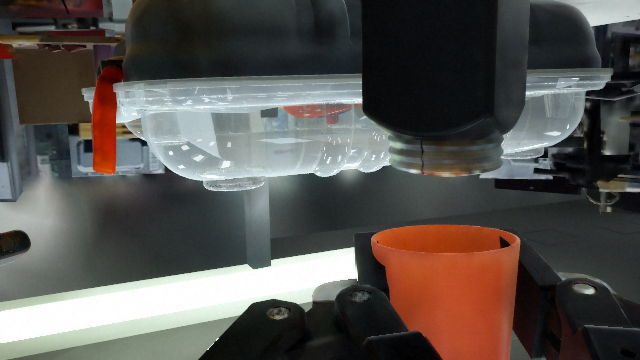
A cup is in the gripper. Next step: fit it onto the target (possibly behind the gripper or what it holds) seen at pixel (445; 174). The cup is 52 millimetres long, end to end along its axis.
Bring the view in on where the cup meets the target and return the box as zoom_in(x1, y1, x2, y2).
zoom_in(320, 100, 580, 360)
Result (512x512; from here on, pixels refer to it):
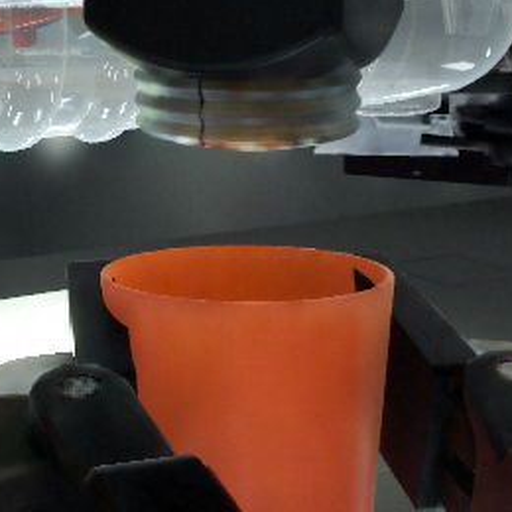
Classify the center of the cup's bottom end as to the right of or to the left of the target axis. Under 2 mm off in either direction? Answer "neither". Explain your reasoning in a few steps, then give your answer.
Leading end at (242,267), target at (247,146)
Gap along the axis ≈ 17.1 mm
Pushed straight on, it lands at (244,148)
Its miss has a component of 2.6 px left
Scale that way ≈ 7.33 px/mm
Offset = 2.6 / 7.33 = 0.4 mm
Answer: neither
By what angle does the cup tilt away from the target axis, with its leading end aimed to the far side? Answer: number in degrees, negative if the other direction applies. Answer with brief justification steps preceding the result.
Leading end at (242,267)
30 mm back along its center line: (249,472)
If it were straight, that would be at (239,465)
The difference has a component of 7.3 px to the near side
At about 3.12 px/mm, that's 7.3 / 3.12 = 2.3 mm
Its tail end leans asin(2.3 / 30) = 4° that way, so its leading end points to the far side
Answer: 4
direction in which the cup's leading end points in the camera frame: [-0.05, -1.00, -0.08]
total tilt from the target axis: 5°
